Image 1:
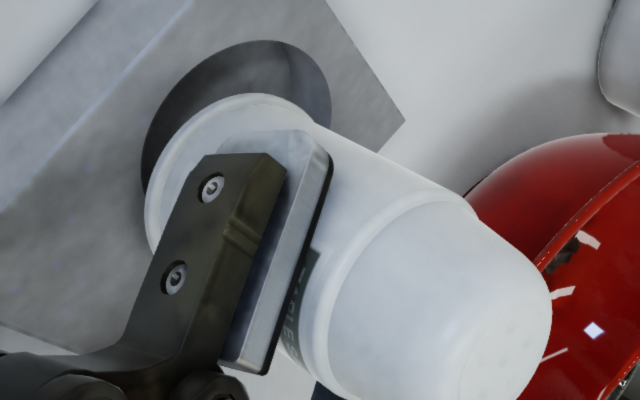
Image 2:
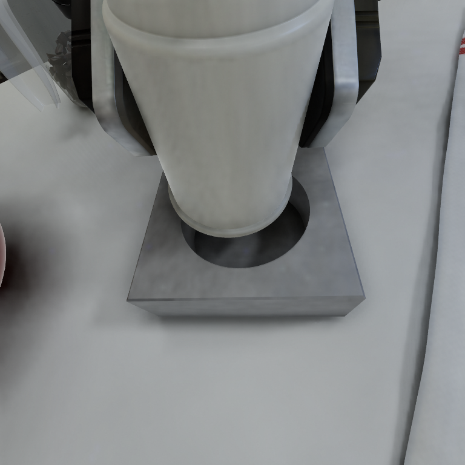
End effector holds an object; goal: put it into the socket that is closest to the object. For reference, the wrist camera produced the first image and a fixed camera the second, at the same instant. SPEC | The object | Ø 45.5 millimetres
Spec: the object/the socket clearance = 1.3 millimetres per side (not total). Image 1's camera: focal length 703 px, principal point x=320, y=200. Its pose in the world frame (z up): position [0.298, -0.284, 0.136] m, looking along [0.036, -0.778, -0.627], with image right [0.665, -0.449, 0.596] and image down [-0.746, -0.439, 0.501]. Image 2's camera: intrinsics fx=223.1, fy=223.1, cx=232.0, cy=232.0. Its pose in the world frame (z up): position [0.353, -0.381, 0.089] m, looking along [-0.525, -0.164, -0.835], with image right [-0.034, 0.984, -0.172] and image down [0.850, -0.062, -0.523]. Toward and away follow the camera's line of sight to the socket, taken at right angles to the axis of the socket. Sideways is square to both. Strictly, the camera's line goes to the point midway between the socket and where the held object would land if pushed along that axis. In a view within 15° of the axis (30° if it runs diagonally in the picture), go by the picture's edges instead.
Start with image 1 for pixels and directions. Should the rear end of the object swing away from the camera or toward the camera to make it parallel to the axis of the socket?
Away
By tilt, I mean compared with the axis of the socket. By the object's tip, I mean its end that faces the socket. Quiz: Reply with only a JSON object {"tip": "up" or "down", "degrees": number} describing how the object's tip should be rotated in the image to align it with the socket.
{"tip": "up", "degrees": 7}
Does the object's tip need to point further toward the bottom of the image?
No
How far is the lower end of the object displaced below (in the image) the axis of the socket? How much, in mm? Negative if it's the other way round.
8.4
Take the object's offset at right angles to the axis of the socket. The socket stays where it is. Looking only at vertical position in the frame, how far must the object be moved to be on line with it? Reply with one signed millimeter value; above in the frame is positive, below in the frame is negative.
+8.4 mm
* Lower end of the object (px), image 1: x=240, y=195
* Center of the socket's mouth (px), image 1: x=243, y=146
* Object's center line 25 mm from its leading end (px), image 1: x=310, y=239
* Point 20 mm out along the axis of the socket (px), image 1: x=296, y=191
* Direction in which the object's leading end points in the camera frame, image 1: [-0.61, -0.34, 0.71]
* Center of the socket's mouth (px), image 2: x=242, y=207
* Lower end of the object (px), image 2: x=229, y=182
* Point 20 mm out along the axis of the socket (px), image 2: x=233, y=166
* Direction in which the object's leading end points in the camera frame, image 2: [0.05, 0.41, 0.91]
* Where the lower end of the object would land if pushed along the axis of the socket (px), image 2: x=232, y=192
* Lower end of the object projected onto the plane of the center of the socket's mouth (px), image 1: x=228, y=183
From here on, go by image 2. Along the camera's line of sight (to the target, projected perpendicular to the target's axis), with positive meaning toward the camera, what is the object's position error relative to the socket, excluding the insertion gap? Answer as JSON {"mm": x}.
{"mm": -9.1}
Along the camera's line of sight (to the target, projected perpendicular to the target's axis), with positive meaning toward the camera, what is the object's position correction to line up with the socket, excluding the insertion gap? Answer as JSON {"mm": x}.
{"mm": 9.1}
